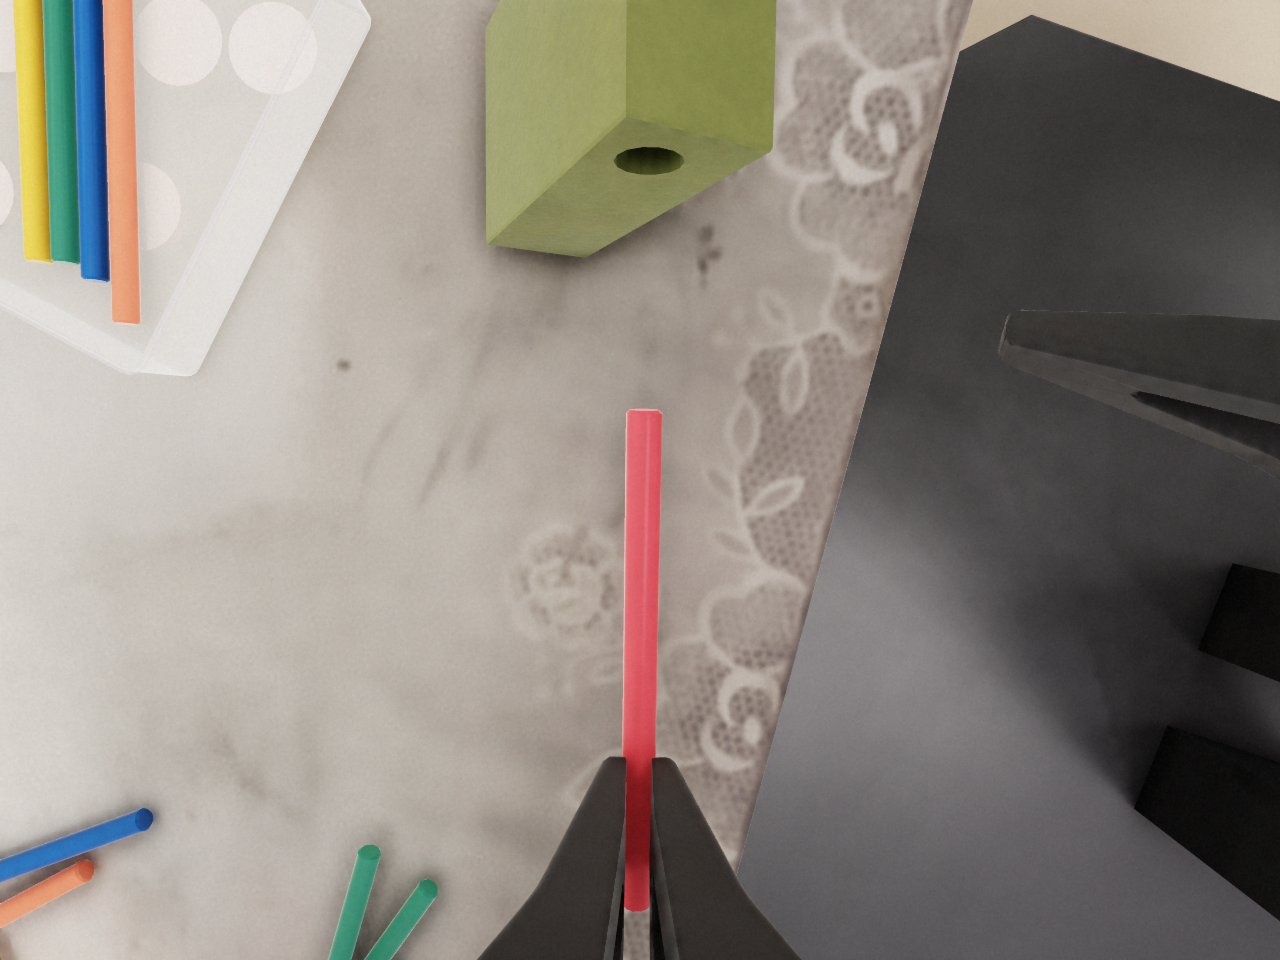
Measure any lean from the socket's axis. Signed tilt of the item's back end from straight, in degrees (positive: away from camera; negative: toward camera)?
+5.8°

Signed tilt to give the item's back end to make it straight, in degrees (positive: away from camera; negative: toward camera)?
-5.8°

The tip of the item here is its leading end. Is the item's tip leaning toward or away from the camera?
It's leaning toward the camera.

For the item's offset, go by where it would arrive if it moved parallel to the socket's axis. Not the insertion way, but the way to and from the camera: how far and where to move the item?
3.4 mm farther from the camera
